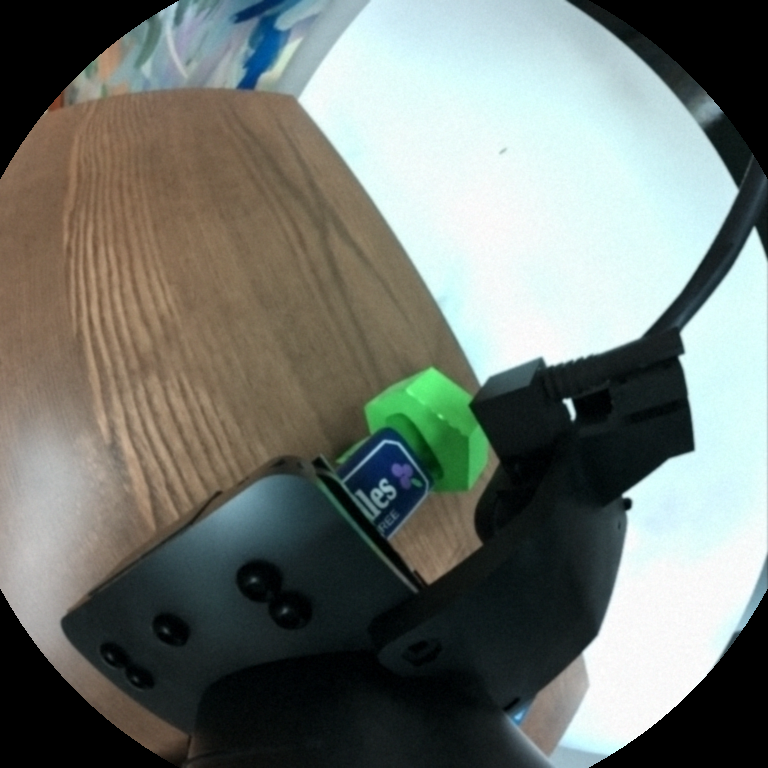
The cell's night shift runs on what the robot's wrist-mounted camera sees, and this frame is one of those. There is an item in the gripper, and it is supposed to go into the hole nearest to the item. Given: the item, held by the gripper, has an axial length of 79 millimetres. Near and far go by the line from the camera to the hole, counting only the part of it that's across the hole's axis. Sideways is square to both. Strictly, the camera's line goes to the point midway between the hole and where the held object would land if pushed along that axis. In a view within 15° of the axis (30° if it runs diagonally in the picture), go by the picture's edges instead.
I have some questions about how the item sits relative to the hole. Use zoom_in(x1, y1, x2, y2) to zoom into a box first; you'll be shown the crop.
zoom_in(340, 400, 490, 550)
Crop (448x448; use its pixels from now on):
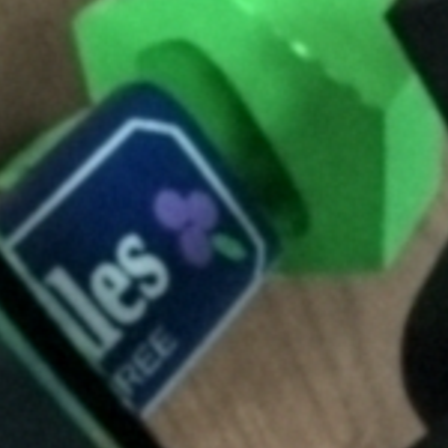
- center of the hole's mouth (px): (222, 146)
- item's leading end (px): (200, 172)
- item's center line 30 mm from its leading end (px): (83, 296)
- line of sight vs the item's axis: 64.3°
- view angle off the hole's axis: 54.2°
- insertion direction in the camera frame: [0.62, -0.46, 0.64]
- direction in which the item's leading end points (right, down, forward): [0.64, -0.55, 0.54]
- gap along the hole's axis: 3 mm
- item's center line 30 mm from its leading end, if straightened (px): (86, 288)
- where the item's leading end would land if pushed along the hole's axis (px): (211, 160)

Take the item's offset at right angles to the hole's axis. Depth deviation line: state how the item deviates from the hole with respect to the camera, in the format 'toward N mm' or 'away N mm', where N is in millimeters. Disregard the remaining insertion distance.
away 5 mm

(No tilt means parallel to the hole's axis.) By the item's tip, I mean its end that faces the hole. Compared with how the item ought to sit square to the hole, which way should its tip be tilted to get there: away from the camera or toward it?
Away from the camera
